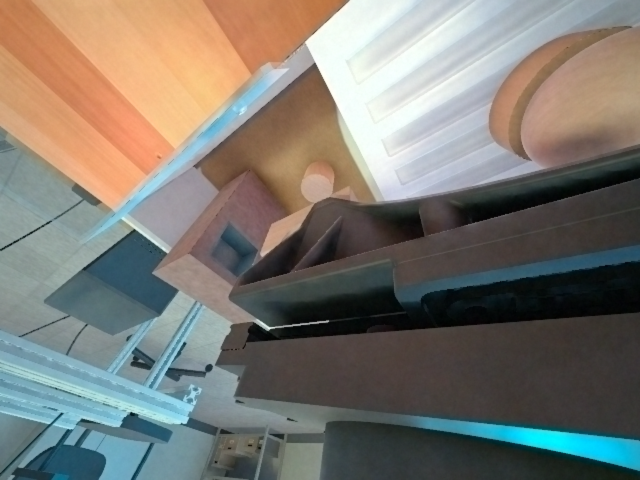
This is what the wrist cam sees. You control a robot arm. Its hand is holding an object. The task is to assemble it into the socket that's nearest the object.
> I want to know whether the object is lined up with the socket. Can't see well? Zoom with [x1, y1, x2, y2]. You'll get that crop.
[200, 180, 360, 340]
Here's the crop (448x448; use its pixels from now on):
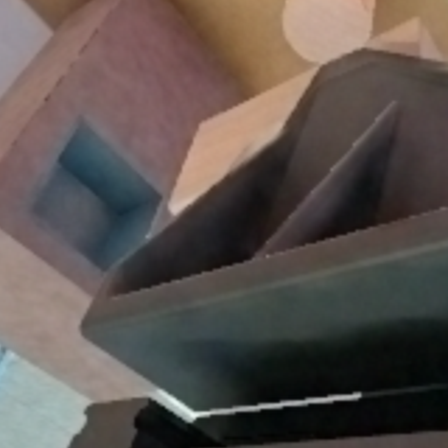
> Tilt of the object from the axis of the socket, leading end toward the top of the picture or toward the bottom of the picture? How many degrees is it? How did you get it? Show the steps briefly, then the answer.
Leading end at x=221, y=201
10 mm back along its center line: x=254, y=187
If it were straight, that would be at x=254, y=187
The difference has a component of 0.0 px toward the bottom of the picture
At about 4.18 px/mm, that's 0.0 / 4.18 = 0.0 mm
Its back end leans asin(0.0 / 10) = 0° that way
So: 0 degrees
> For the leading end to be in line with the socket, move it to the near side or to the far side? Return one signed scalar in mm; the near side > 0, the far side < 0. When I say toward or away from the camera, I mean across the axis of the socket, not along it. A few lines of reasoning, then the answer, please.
Leading end at x=221, y=201, socket at x=103, y=202
Gap along the axis ≈ 32.0 mm
Pushed straight in, it lands at x=127, y=241
Its miss has a component of 5.8 px to the far side
Scale that way ≈ 2.76 px/mm
Offset = 5.8 / 2.76 = 2.1 mm
So: +2.1
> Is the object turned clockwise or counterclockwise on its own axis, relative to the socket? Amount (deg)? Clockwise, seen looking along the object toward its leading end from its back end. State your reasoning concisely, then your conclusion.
Across its leading end, its midline runs from x=183, y=162 to x=255, y=236
Matched to the socket, that would run from x=183, y=162 to x=255, y=236
So it's rolled about 0°
So: 0 degrees
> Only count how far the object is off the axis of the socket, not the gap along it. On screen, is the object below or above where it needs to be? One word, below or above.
below
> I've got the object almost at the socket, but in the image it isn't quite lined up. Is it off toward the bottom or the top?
bottom
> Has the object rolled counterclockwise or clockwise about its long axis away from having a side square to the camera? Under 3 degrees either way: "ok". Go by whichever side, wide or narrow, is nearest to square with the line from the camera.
Counterclockwise
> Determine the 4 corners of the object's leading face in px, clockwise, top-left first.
x=199, y=123, x=264, y=196, x=244, y=283, x=165, y=208
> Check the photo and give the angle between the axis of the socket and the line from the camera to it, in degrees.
47 degrees
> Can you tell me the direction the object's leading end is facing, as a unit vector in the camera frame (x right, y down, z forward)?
[-0.85, 0.35, 0.38]
